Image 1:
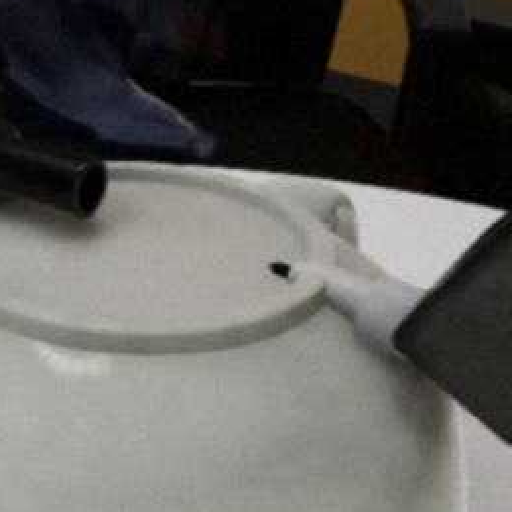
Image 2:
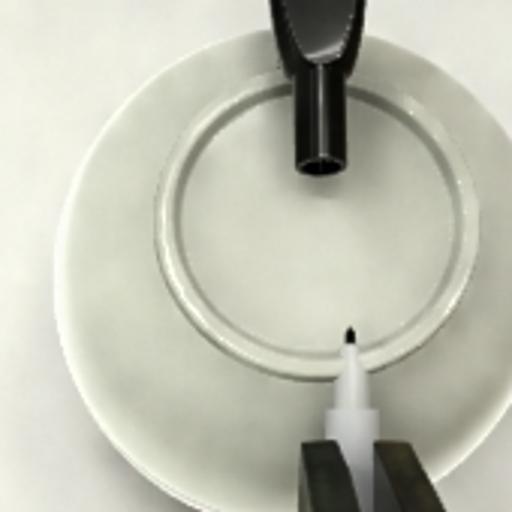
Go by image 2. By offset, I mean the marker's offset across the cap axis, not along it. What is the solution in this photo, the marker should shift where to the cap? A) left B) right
A

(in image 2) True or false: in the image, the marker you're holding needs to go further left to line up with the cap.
True

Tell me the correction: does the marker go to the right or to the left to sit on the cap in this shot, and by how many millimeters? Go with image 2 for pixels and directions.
To the left, 5 millimeters

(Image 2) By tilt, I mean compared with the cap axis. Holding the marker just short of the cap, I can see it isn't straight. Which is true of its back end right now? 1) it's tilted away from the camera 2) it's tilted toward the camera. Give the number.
1

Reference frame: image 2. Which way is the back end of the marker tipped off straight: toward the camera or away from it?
The back end is tipped away from the camera.

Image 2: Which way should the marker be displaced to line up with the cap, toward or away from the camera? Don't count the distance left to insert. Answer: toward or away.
toward

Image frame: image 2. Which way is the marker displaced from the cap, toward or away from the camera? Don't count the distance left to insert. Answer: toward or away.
away
